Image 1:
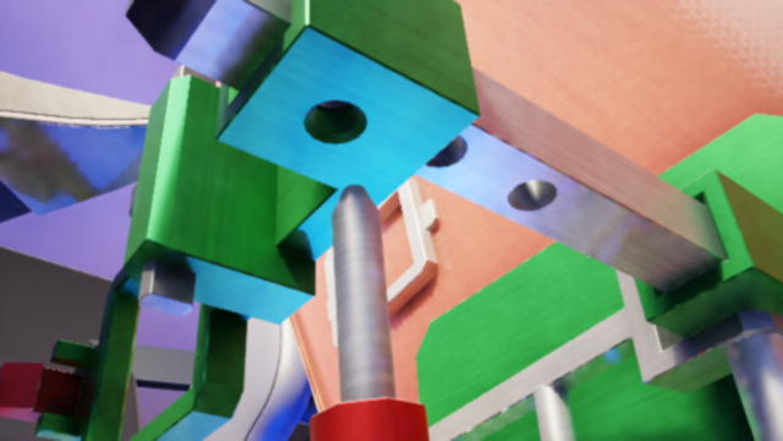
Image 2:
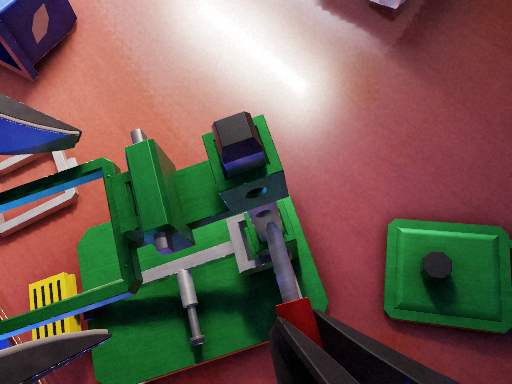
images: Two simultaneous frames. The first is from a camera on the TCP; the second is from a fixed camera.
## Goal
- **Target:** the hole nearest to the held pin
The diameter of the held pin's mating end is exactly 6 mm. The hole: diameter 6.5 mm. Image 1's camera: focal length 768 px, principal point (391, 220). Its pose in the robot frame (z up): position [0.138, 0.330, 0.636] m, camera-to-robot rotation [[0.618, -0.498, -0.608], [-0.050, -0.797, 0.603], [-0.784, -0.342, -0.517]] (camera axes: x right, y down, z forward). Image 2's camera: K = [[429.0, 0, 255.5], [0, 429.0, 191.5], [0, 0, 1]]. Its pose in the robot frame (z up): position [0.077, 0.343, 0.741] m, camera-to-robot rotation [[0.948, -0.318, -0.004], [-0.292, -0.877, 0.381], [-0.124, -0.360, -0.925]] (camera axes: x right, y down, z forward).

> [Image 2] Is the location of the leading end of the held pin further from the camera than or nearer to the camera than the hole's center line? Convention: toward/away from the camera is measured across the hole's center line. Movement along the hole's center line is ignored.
Further

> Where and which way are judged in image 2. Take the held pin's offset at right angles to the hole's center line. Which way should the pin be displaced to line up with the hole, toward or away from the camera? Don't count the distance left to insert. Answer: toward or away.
toward

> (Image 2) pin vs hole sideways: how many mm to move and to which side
1.7 mm, left

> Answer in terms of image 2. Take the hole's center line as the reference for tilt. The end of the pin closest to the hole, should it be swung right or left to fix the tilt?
It should be swung left.

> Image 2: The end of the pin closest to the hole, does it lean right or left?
It leans right.

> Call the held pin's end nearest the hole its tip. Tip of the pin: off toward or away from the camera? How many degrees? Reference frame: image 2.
Toward, 4.0°

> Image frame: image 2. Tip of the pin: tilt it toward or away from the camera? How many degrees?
Away, 4.0°
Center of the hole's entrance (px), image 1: (335, 121)
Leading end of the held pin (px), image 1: (353, 189)
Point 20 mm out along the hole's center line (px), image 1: (339, 242)
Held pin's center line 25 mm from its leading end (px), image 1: (367, 380)
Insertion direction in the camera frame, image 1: [-0.07, -0.80, 0.59]
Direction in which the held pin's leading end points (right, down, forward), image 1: [-0.08, -0.85, 0.52]
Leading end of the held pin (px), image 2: (270, 222)
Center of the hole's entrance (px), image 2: (255, 192)
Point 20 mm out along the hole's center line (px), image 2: (272, 242)
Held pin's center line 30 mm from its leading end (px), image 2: (292, 304)
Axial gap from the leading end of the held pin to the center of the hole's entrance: 12.3 mm
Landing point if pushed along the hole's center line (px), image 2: (260, 192)
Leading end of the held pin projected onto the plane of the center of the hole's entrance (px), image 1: (350, 118)
